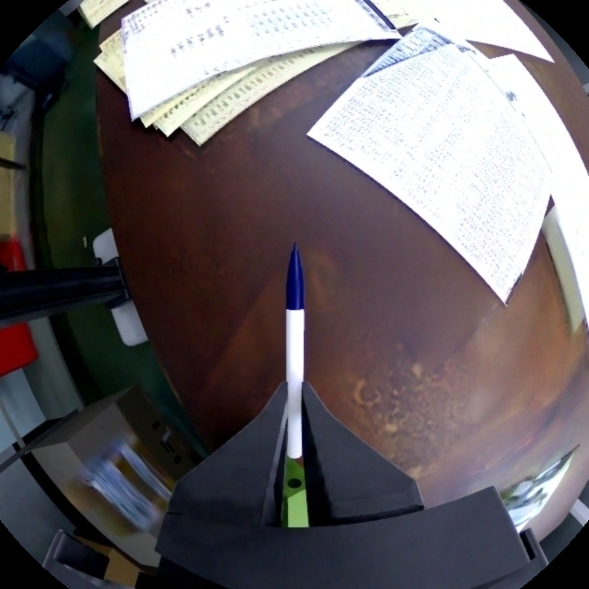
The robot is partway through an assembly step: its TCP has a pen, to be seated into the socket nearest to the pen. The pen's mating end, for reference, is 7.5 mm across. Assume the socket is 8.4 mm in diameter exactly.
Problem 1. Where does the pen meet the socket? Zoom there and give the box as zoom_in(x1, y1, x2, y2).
zoom_in(240, 380, 360, 500)
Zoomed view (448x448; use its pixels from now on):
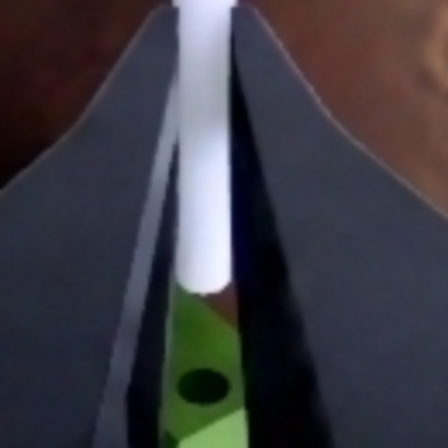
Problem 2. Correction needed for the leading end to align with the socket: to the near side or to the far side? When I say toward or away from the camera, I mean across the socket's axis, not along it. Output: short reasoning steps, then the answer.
Leading end at (203, 276), socket at (203, 386)
Gap along the axis ≈ 27.2 mm
Pushed straight in, it lands at (202, 393)
Its miss has a component of 7.1 px to the near side
Scale that way ≈ 4.39 px/mm
Offset = 7.1 / 4.39 = 1.6 mm
=> far side
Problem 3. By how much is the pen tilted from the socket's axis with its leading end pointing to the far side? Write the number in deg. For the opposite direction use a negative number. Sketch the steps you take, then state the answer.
If it were straight, the pen would be seen about 48° from end-on
It's seen about 47° from end-on
Its rear end leans 48 - 47 = 1° to the near side, so its leading end points to the far side
=> 1
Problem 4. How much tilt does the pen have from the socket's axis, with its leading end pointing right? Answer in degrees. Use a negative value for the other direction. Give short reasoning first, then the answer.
Leading end at (203, 276)
30 mm back along its center line: (204, 109)
If it were straight, that would be at (205, 108)
The difference has a component of 1.2 px left
At about 7.83 px/mm, that's 1.2 / 7.83 = 0.2 mm
Its rear end leans asin(0.2 / 30) = 0° that way
=> 0
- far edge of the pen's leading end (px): (203, 259)
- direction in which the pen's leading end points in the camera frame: [0.00, 0.99, 0.13]
